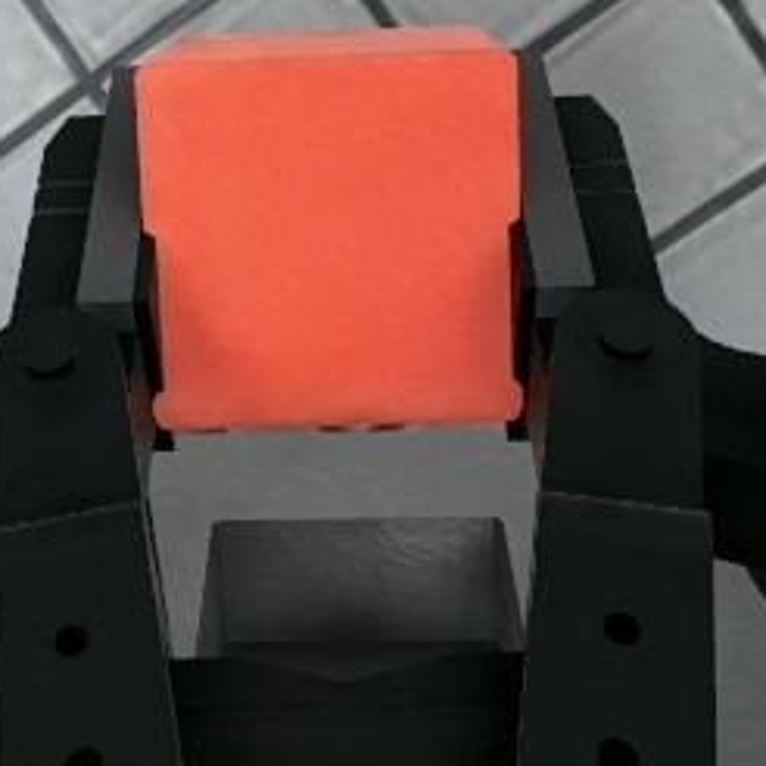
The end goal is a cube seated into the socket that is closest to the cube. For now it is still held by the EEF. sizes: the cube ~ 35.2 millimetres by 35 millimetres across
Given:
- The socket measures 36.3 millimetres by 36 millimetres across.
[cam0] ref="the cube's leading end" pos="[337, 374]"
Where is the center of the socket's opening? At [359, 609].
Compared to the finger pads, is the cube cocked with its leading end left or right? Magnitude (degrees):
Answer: 0°

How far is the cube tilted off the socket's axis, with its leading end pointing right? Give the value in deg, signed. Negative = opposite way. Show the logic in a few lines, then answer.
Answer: Leading end at [337, 374]
30 mm back along its center line: [327, 95]
If it were straight, that would be at [329, 107]
The difference has a component of 2.1 px left
At about 9.85 px/mm, that's 2.1 / 9.85 = 0.2 mm
Its rear end leans asin(0.2 / 30) = 0° that way
Final answer: 0

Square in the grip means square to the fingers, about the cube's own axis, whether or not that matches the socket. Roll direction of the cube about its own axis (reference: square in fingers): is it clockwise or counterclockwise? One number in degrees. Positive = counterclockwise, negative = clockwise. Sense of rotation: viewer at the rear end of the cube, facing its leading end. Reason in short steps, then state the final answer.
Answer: Across its leading end, its midline runs from [173, 378] to [503, 370]
Square in the fingers, that would run from [172, 378] to [503, 370]
So it's rolled about 0°
Final answer: 0

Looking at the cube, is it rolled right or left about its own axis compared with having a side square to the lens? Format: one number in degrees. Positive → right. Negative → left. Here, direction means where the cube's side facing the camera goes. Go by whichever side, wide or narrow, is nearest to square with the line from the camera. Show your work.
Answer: Across its leading end, its midline runs from [173, 378] to [503, 370]
Square to the camera, that would run from [172, 379] to [503, 369]
So it's rolled about 1° left
Final answer: -1

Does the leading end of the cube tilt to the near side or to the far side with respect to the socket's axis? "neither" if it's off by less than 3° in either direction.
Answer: near side
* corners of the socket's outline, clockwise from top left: [212, 520], [502, 516], [541, 719], [186, 720]
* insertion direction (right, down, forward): [0.05, 0.94, 0.35]
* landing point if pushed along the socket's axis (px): [344, 609]
